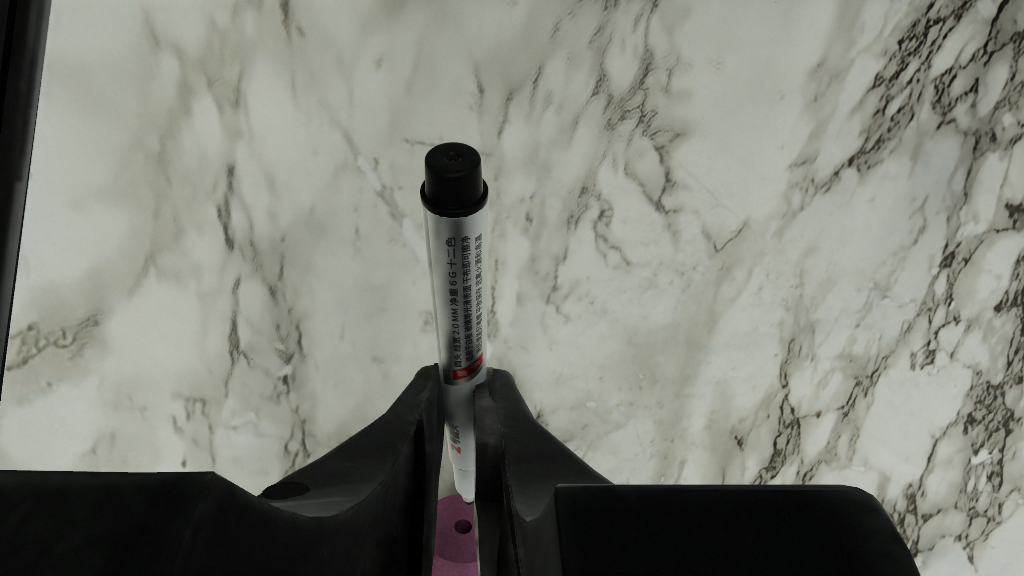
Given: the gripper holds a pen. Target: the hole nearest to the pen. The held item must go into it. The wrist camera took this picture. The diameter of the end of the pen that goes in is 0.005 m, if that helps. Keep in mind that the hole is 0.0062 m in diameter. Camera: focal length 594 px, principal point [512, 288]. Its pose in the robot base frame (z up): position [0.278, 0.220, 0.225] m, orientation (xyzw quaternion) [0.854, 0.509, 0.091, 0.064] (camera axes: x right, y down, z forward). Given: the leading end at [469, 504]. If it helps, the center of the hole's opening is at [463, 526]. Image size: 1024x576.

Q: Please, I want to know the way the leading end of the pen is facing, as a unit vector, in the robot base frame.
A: [0.72, -0.36, -0.60]
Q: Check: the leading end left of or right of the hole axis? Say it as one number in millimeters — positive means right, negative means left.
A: 1.3
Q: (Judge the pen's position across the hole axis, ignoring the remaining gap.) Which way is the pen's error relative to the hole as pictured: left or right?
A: Right
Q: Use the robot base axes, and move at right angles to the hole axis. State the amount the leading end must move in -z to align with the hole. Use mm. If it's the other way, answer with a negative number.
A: 6.3
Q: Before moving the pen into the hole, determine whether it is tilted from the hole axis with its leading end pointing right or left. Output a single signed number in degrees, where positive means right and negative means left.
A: 4
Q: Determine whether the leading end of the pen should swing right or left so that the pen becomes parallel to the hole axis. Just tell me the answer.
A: Left
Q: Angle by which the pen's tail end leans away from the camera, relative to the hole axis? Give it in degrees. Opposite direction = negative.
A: -20
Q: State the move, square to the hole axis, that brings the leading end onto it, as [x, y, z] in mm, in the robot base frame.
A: [-2.0, 0.5, -6.3]
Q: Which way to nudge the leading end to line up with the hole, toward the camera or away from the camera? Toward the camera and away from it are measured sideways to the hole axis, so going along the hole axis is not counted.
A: Away
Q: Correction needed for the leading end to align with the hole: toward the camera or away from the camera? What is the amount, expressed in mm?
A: 6.4 mm away
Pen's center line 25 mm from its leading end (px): [467, 471]
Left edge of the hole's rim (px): [454, 525]
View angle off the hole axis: 40°
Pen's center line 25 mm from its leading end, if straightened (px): [476, 446]
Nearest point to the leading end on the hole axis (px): [467, 488]
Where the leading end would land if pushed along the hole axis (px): [464, 542]
